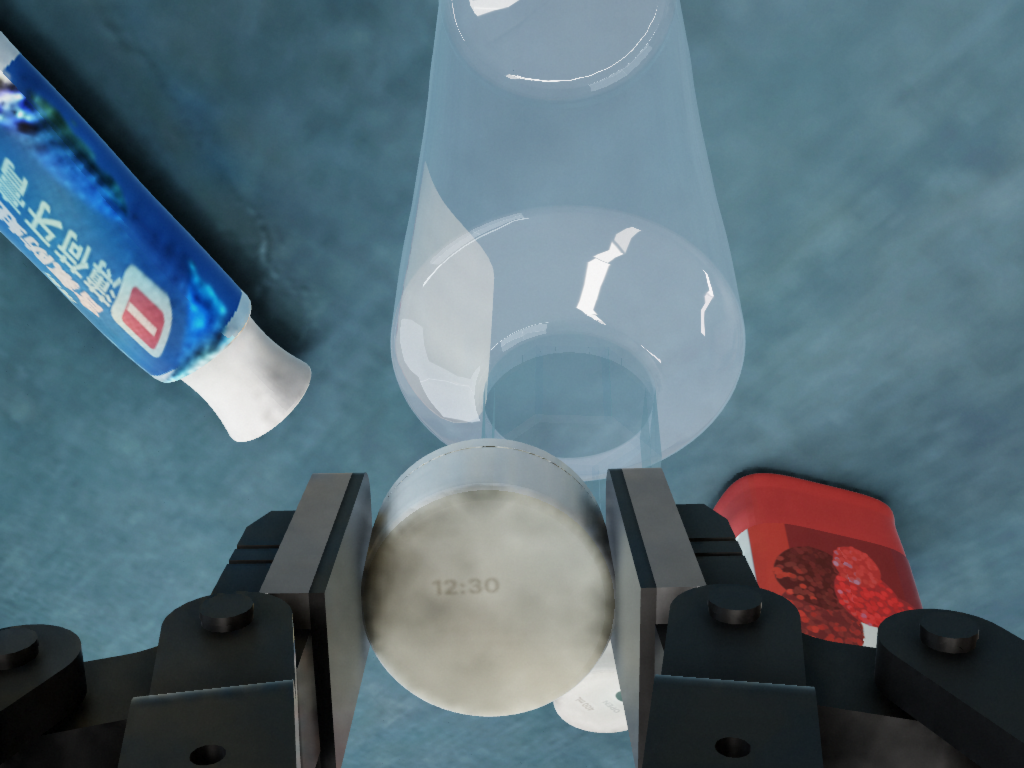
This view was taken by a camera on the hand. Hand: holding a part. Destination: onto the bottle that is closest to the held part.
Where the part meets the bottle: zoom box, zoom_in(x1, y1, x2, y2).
zoom_in(290, 148, 910, 768)
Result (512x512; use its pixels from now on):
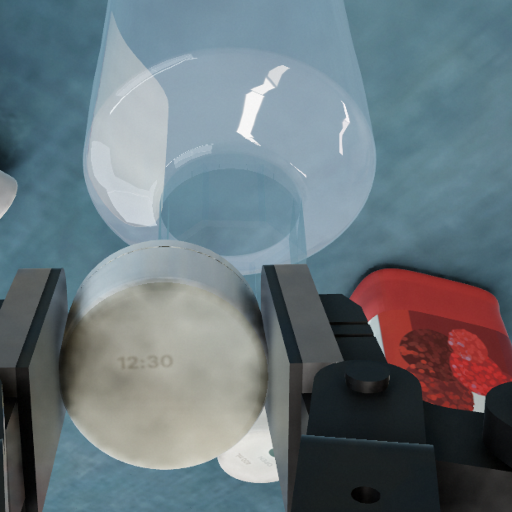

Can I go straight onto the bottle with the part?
Not yet. Swing the part's back end 23 deg farther from the camera, pivoting on its leading end. Move the part 10.7 mm right and 3.6 mm closer to the camera. Then push it straight on.
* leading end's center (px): (165, 329)
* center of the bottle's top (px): (231, 275)
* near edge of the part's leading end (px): (165, 238)
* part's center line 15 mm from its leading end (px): (163, 372)
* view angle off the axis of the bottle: 45 deg
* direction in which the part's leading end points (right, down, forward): [0.00, -0.30, 0.95]
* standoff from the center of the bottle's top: 9.3 mm
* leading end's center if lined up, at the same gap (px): (231, 316)
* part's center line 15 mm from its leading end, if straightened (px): (161, 404)
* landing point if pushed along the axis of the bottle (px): (167, 288)
